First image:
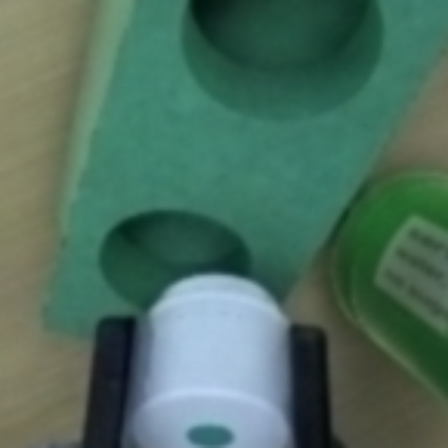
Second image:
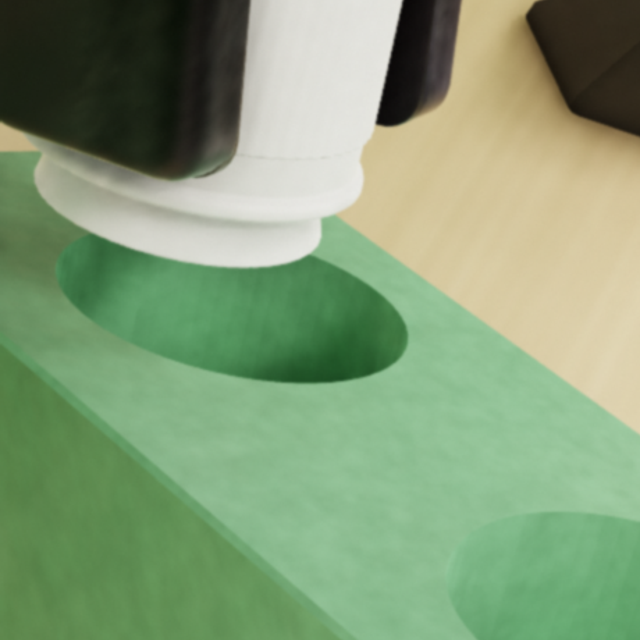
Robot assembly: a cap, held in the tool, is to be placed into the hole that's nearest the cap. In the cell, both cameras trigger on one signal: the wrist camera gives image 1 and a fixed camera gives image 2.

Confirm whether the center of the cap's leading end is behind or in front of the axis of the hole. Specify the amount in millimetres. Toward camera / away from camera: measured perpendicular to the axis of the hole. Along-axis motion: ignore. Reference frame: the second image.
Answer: In front, 7.2 mm

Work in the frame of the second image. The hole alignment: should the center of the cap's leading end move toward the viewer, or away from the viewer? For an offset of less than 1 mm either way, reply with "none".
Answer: Away

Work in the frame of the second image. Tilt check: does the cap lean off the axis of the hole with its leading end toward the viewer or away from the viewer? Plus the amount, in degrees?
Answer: 0°

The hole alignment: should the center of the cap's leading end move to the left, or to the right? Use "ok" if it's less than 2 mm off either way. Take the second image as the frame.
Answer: Right

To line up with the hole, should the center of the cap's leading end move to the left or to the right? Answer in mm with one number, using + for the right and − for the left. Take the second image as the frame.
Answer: 6.7

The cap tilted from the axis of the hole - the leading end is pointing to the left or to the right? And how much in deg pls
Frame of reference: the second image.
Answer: 0°

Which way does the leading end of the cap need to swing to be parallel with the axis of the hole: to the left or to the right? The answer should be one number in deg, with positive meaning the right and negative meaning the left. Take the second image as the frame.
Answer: 0

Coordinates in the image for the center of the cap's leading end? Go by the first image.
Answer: (217, 315)

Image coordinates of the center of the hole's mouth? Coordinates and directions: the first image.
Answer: (175, 267)

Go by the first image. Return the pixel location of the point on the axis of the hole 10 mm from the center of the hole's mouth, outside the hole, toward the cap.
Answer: (171, 302)

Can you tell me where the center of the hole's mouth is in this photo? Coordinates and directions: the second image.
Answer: (237, 300)

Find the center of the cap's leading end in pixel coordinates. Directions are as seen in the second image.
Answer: (180, 205)

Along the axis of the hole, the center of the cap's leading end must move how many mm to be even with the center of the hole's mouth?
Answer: 11.3 mm

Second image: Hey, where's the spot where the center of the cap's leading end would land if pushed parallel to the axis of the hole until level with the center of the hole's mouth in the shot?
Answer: (158, 314)

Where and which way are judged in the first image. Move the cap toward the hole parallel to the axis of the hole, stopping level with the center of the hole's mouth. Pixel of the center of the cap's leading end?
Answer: (219, 275)

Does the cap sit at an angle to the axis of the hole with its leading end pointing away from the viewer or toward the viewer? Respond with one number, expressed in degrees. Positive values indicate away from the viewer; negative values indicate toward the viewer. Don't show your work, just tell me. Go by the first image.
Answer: 0
